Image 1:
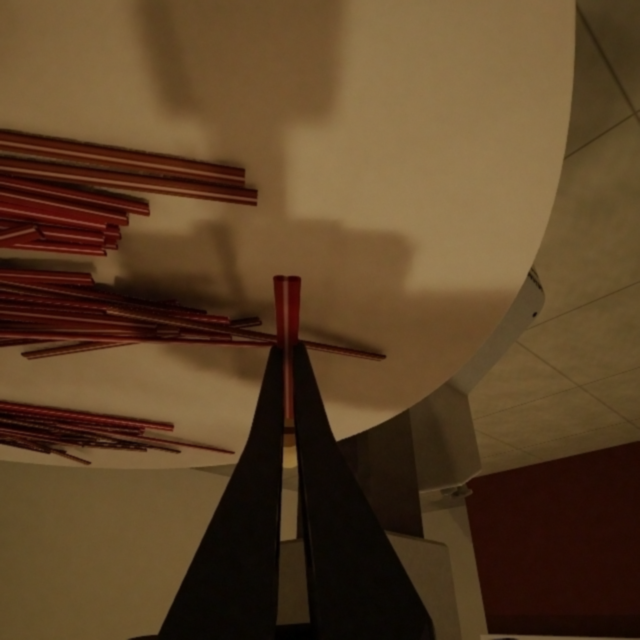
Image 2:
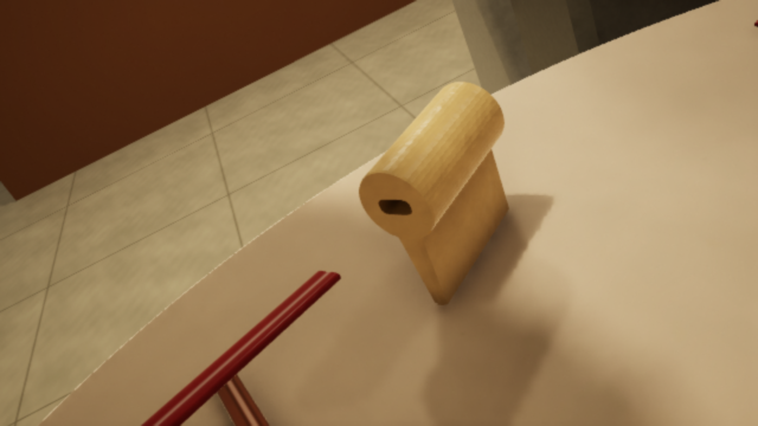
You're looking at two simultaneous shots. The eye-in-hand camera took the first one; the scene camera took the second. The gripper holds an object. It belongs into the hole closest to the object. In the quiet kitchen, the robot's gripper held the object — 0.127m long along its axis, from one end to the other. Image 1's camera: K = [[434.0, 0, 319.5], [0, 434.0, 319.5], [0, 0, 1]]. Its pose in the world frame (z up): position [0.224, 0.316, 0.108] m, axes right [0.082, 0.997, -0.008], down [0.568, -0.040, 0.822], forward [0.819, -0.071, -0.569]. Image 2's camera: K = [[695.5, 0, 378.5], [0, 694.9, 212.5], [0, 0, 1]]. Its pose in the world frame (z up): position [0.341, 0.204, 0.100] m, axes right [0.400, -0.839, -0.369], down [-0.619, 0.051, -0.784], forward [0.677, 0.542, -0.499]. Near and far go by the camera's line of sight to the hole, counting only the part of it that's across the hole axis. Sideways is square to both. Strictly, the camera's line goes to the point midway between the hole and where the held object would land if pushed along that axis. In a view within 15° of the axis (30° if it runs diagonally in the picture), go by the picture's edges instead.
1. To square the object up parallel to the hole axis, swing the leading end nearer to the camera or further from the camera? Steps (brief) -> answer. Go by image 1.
If it were straight, the object would be seen about 22° from end-on
It's seen about 13° from end-on
Its rear end leans 22 - 13 = 9° nearer to the camera, so its leading end points further from the camera
So: nearer

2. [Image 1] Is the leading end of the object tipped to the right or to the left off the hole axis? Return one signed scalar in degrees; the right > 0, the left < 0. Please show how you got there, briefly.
Leading end at [288, 416]
50 mm back along its center line: [288, 385]
If it were straight, that would be at [287, 366]
The difference has a component of 0.4 px to the right
At about 2.64 px/mm, that's 0.4 / 2.64 = 0.2 mm
Its rear end leans asin(0.2 / 50) = 0° that way
So: 0

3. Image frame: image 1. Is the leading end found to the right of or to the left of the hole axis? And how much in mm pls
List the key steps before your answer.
Leading end at [288, 416], hole at [288, 430]
Gap along the axis ≈ 23.5 mm
Pushed straight in, it lands at [288, 434]
Its miss has a component of 0.4 px to the right
Scale that way ≈ 1.91 px/mm
Offset = 0.4 / 1.91 = 0.2 mm
So: right, 0.2 mm

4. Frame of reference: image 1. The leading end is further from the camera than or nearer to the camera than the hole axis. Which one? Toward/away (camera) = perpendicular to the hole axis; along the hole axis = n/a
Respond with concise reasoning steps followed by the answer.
Image 1: leading end at [288, 416], hole at [288, 430]
Image 2: leading end at [328, 275], hole at [395, 207]
Let g be the gap along the axis, d the offset away from image 1's camera, and s the offset to the right in image 1
s ≈ 0.2 mm
In image 1 it looks 6.4 mm out along the axis: 0.35 g + 0.94 d = 6.4
In image 2 it looks 17.9 mm out along the axis: 0.79 g + 0.36 d + 0.5 s = 17.9
Solving: g = 23.4 mm, d = -1.9 mm
So: nearer
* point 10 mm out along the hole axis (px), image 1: [288, 423]
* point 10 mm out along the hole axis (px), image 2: [370, 237]
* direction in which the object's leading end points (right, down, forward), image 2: [0.57, -0.49, 0.66]
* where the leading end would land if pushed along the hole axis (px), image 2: [390, 200]

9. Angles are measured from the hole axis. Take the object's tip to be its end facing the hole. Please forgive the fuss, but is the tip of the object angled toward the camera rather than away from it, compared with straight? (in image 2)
No
